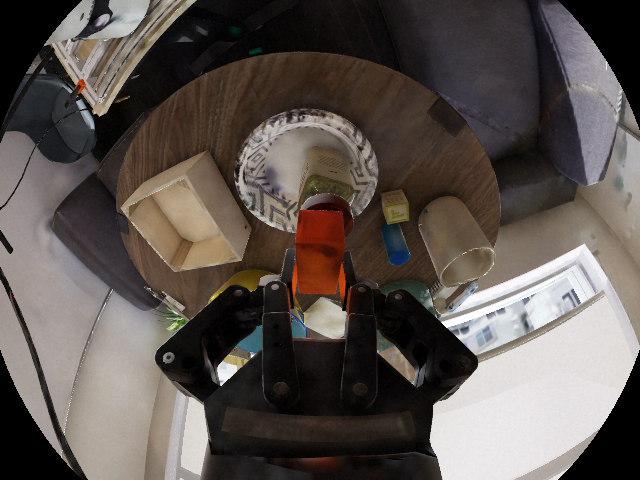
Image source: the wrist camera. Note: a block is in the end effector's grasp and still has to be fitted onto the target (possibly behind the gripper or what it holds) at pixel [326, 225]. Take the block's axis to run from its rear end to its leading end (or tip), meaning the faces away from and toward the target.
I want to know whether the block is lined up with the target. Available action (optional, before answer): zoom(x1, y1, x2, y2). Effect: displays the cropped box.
zoom(240, 180, 370, 310)
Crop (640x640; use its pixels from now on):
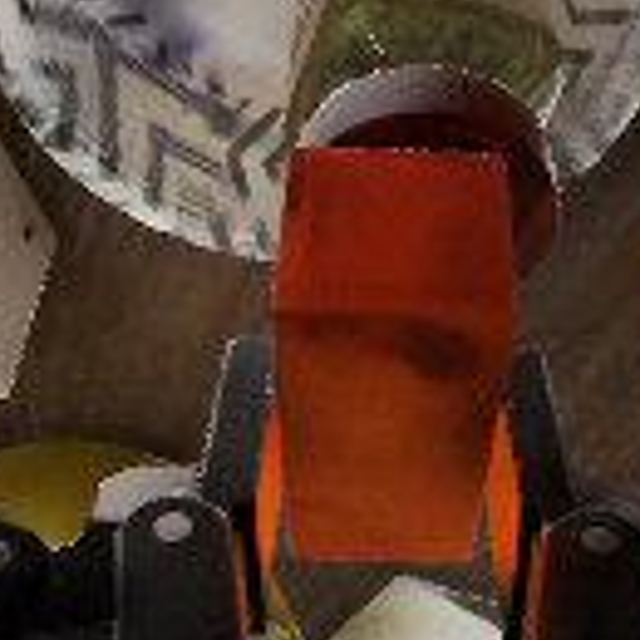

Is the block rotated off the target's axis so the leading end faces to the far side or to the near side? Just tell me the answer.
Near side

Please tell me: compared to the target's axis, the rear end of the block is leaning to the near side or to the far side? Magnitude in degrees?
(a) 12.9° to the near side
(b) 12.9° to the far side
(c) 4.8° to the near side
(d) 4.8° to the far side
d
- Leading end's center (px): (389, 295)
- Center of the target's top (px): (424, 221)
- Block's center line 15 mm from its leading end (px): (387, 375)
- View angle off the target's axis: 40.3°
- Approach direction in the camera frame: [0.00, -0.69, 0.72]
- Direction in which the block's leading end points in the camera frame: [0.01, -0.75, 0.66]
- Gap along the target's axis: 16.9 mm
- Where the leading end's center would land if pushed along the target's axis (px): (390, 222)
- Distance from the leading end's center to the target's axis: 5.5 mm
